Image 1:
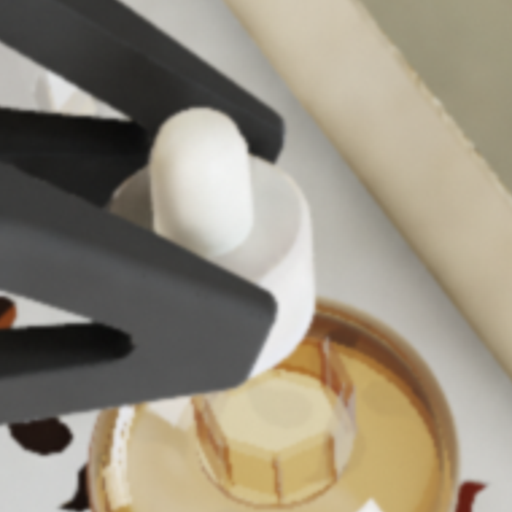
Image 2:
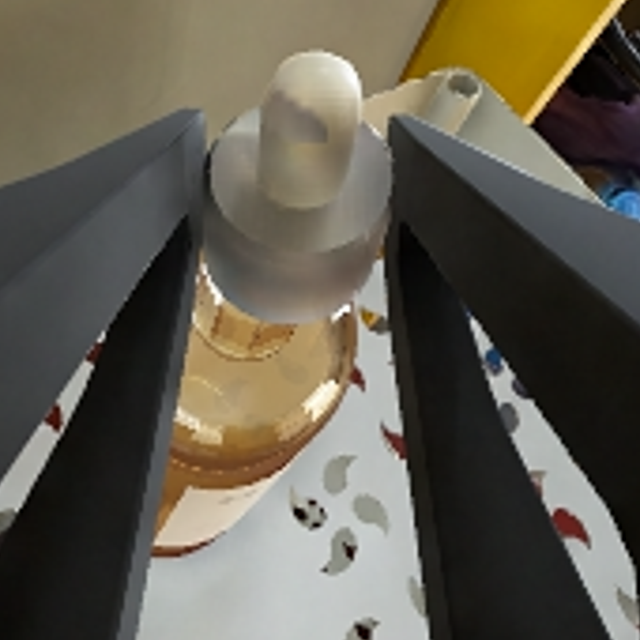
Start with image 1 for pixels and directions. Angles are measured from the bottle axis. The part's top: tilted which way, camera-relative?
Away from the camera.
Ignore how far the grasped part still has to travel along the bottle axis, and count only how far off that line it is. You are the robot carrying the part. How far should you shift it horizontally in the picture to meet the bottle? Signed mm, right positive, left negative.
+6 mm
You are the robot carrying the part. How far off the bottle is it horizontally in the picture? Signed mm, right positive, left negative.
-6 mm
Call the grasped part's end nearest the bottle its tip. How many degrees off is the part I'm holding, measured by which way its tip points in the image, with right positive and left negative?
2°
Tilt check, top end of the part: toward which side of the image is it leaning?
Left
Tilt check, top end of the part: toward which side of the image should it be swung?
Right
